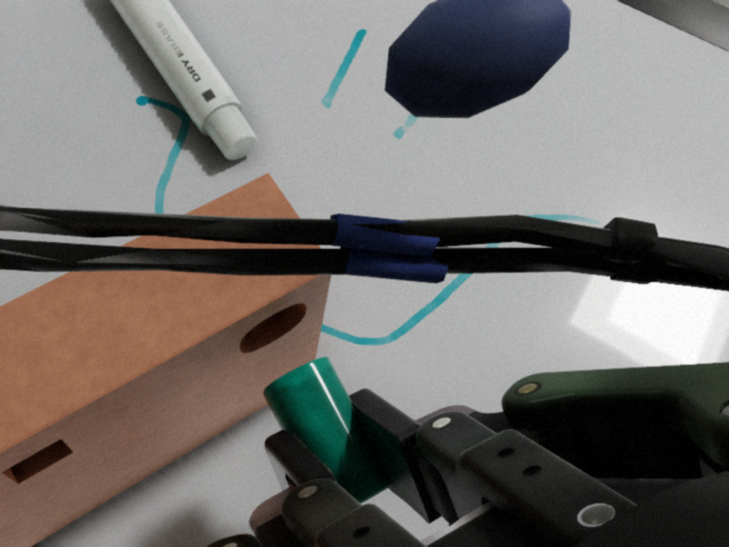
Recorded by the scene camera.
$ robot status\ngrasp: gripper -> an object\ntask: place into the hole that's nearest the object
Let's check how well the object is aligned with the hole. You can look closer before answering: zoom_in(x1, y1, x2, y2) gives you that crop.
zoom_in(110, 217, 440, 547)
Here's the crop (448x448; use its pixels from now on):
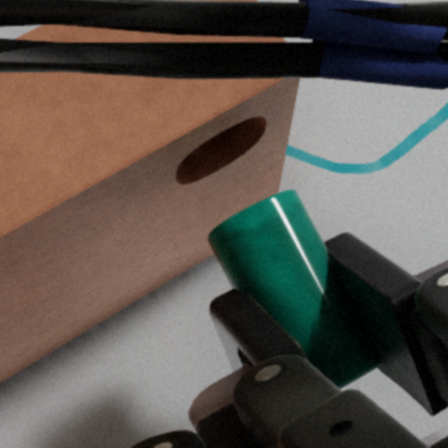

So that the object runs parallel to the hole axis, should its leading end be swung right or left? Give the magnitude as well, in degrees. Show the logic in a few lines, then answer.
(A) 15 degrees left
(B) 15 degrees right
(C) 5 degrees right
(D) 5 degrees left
Leading end at x=251, y=214
30 mm back along its center line: x=328, y=362
If it were straight, that would be at x=341, y=353
The difference has a component of 15.5 px left
At about 5.69 px/mm, that's 15.5 / 5.69 = 2.7 mm
Its back end leans asin(2.7 / 30) = 5° that way, so its leading end points right
=> D

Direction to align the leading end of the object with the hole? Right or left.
right

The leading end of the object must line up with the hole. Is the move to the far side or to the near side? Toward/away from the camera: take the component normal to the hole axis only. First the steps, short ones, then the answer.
Leading end at x=251, y=214, hole at x=221, y=151
Gap along the axis ≈ 11.2 mm
Pushed straight in, it lands at x=219, y=165
Its miss has a component of 10.8 px to the far side
Scale that way ≈ 1.56 px/mm
Offset = 10.8 / 1.56 = 6.9 mm
=> near side

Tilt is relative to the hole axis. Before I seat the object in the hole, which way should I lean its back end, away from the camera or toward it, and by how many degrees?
Toward the camera, by 4 degrees.

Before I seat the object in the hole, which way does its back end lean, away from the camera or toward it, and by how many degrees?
Away from the camera, by 4 degrees.
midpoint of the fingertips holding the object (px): x=297, y=315
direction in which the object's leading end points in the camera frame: [-0.48, -0.85, 0.22]
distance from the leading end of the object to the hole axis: 7.1 mm
